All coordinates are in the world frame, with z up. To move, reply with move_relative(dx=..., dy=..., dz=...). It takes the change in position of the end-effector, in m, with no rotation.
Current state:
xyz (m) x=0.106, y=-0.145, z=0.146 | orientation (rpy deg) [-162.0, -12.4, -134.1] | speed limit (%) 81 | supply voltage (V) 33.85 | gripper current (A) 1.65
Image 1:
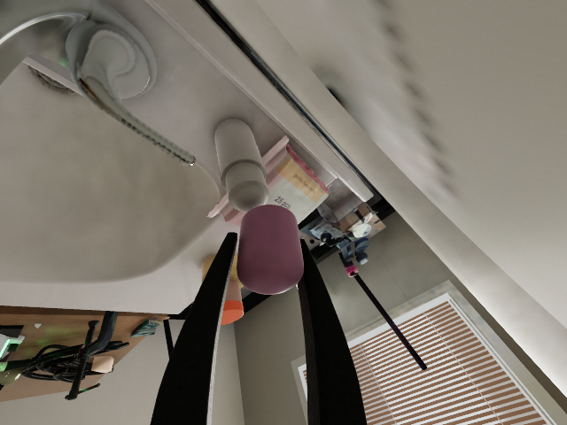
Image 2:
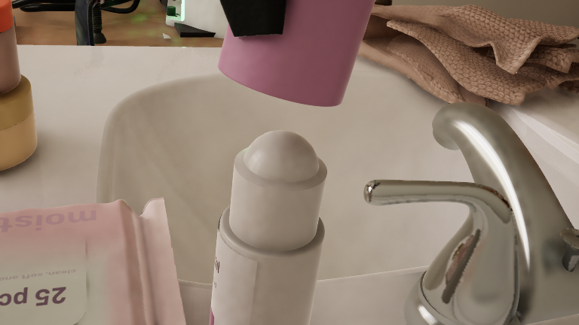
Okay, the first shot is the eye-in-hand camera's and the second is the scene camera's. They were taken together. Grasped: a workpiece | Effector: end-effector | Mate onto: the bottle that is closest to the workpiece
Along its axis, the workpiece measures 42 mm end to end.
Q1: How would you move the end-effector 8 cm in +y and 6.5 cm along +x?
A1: move_relative(dx=0.065, dy=0.080, dz=0.000)
